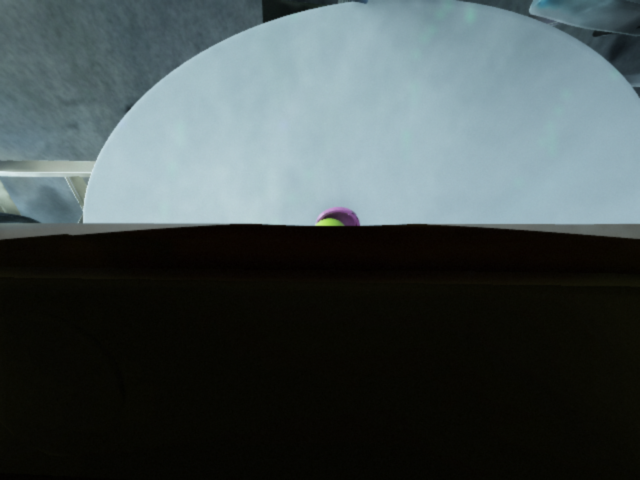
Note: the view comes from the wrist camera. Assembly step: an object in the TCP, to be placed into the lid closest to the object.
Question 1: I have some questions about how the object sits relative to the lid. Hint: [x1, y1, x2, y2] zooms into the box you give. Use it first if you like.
[290, 160, 390, 260]
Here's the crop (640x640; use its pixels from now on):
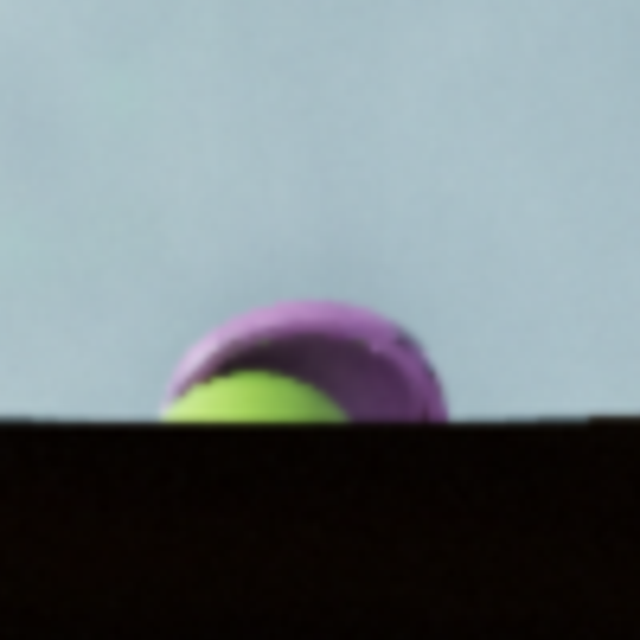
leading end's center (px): (253, 463)
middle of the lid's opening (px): (304, 435)
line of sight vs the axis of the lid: 35 degrees
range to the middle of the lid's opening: 22.1 cm
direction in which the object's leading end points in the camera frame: [0.04, -0.48, 0.88]
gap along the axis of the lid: 3.3 mm
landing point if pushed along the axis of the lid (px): (252, 452)
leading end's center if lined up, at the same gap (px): (305, 445)
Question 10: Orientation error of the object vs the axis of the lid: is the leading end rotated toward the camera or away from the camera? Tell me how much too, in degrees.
9 degrees away
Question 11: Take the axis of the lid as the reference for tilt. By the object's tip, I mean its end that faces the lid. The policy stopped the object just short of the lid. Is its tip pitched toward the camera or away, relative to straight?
Its tip is pitched away from the camera.
